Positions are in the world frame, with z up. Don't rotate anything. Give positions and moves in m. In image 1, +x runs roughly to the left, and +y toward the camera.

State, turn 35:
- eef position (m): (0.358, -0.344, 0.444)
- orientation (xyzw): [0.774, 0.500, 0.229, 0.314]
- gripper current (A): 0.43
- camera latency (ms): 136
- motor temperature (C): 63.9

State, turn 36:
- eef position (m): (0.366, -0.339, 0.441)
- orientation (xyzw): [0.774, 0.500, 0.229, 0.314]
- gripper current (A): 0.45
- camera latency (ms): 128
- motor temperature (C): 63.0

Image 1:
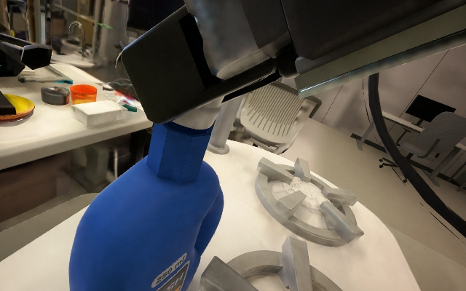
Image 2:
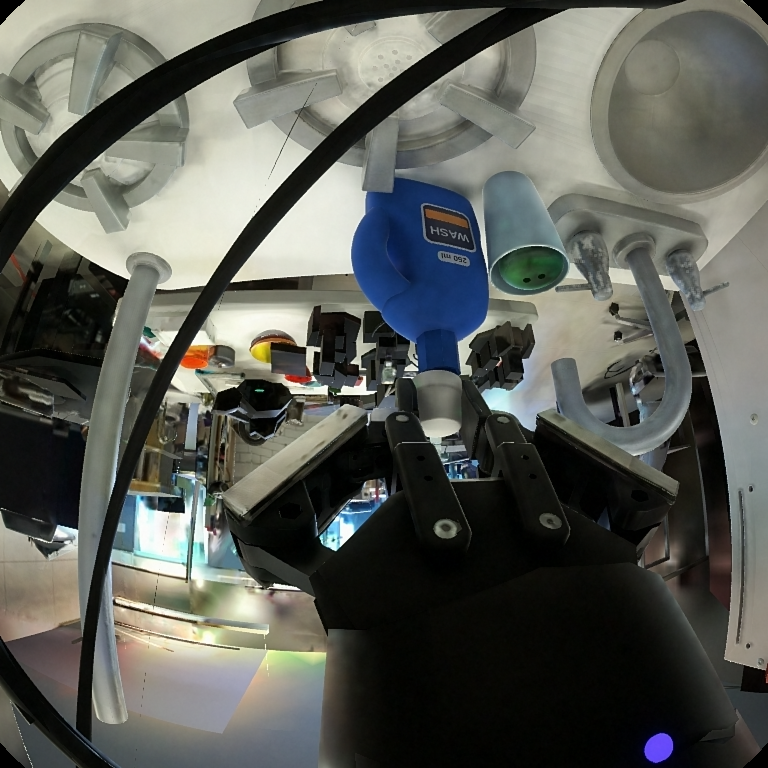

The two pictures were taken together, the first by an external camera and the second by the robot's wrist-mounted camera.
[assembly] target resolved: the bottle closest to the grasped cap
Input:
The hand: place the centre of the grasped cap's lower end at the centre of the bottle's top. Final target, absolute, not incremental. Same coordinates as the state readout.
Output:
(0.362, -0.336, 0.438)
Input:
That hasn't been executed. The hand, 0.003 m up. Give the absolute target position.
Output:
(0.366, -0.339, 0.444)
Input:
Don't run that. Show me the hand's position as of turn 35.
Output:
(0.358, -0.344, 0.444)
